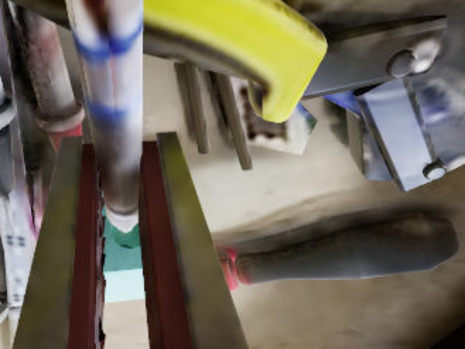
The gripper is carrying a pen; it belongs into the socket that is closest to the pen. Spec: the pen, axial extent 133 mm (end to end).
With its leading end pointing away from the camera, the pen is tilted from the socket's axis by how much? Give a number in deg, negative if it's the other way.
-0.5

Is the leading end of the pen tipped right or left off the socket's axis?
Right

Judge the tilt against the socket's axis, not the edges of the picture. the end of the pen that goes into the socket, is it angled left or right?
right

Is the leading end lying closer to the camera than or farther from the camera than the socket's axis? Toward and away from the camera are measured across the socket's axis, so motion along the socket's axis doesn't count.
Closer

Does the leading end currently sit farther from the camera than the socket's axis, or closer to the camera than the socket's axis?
Closer
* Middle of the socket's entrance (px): (130, 229)
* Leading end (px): (125, 229)
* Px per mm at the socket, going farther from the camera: 4.0
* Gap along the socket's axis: 5.9 mm
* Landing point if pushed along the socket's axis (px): (124, 236)
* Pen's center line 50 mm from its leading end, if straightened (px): (150, 114)
